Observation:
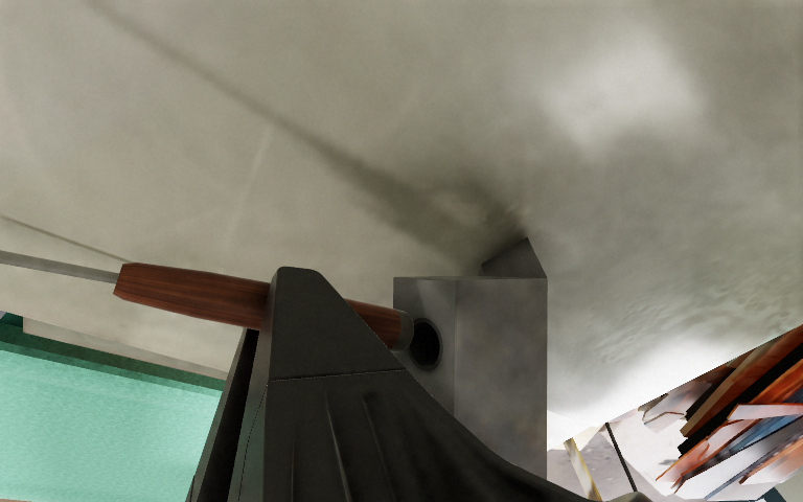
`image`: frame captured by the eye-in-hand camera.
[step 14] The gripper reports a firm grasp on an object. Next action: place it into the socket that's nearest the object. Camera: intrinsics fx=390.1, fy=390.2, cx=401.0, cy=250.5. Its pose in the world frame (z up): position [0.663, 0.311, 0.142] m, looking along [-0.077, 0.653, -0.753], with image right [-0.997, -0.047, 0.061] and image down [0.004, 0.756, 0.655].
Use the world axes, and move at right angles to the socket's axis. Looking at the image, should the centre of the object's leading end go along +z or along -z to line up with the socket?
+z
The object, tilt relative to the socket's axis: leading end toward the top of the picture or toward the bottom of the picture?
down
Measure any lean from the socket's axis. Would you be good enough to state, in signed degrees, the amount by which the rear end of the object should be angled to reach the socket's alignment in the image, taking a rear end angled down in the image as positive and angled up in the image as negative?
+14°
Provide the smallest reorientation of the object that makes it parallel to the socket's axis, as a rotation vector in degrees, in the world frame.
[-8, -11, 5]
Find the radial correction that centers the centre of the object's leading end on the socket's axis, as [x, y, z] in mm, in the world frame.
[-2.2, 0.3, 4.6]
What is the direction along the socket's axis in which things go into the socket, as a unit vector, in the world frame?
[-0.81, 0.42, -0.42]
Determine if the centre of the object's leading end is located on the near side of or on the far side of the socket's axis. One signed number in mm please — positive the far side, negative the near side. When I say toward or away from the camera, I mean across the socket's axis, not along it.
3.0
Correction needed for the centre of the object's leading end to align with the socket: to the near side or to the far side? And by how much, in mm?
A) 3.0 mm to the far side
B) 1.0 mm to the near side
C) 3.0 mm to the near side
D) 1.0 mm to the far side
C
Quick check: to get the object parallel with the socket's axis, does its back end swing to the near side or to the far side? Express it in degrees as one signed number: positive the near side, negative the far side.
1
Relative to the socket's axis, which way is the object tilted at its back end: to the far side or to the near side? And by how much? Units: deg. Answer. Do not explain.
1° to the far side
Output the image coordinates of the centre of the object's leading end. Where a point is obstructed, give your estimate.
(404, 332)
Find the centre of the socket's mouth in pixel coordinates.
(423, 344)
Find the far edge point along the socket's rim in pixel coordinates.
(409, 346)
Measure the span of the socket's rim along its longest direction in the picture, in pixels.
45
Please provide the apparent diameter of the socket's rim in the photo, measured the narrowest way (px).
30
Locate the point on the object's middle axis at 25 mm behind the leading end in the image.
(327, 318)
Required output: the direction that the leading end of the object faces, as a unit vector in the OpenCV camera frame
[0.78, 0.26, 0.56]
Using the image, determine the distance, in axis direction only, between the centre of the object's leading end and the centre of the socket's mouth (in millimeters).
4.2
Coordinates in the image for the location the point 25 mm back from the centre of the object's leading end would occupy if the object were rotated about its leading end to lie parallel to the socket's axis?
(328, 342)
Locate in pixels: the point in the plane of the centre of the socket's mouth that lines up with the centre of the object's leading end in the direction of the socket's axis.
(414, 331)
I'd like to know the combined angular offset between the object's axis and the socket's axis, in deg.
14
